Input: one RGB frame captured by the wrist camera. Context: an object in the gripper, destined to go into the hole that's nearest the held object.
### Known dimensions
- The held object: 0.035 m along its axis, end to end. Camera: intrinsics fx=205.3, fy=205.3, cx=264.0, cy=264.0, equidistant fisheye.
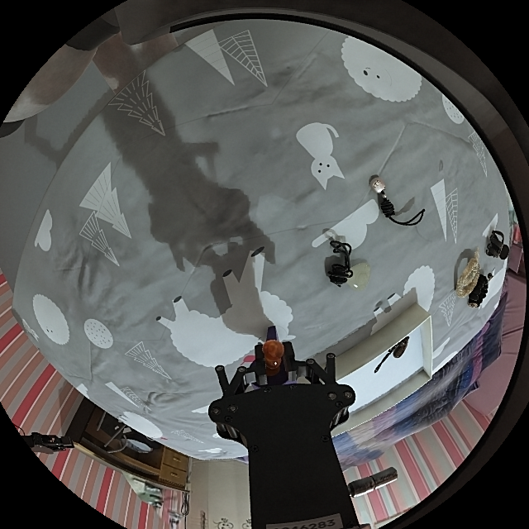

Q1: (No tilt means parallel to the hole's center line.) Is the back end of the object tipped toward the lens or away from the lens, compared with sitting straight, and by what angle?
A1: Toward the lens, 8°

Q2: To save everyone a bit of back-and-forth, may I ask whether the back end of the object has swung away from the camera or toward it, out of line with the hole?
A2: Toward

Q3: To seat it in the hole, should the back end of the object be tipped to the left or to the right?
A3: left

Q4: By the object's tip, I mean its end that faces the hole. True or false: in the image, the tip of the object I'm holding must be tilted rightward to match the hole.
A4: True

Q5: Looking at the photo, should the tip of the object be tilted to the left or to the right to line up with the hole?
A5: To the right.

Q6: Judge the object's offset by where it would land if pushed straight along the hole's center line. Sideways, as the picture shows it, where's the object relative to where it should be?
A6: Too far right

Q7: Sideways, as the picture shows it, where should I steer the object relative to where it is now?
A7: Further left

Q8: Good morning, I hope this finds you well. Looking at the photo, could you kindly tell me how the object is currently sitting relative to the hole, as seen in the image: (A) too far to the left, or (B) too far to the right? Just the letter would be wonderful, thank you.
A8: B
